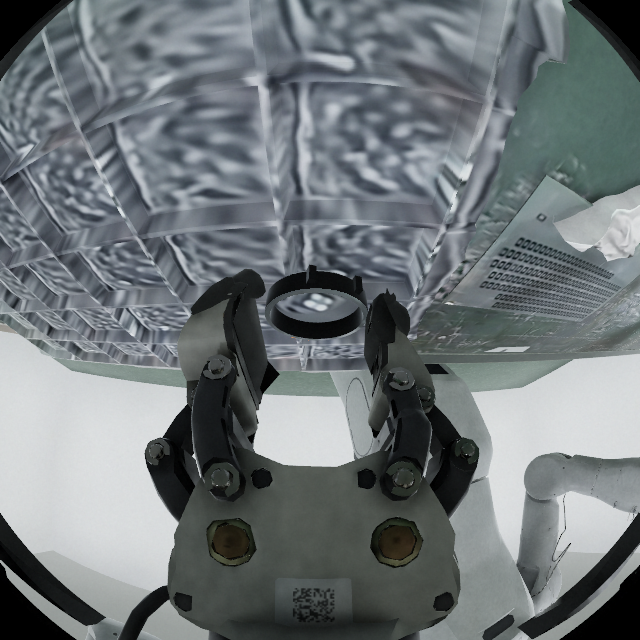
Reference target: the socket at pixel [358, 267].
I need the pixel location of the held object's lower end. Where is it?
[316, 297]

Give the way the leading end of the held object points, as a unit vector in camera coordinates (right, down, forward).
[0.01, -0.88, 0.48]

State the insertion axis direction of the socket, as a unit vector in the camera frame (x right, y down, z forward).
[-0.01, -0.87, 0.50]

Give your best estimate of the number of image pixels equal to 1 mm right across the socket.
2.1

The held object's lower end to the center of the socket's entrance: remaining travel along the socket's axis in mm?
12.2 mm

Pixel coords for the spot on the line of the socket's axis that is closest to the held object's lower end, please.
[361, 288]

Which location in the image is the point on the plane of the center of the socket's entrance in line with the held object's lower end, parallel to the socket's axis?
[316, 276]

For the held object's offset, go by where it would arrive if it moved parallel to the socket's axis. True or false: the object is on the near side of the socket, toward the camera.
False

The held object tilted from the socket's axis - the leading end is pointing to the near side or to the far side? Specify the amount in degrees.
Near side, 1°

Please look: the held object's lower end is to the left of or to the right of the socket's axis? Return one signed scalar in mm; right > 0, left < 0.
-20.8

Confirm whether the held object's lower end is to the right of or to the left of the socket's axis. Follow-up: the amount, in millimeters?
Left, 20.8 mm
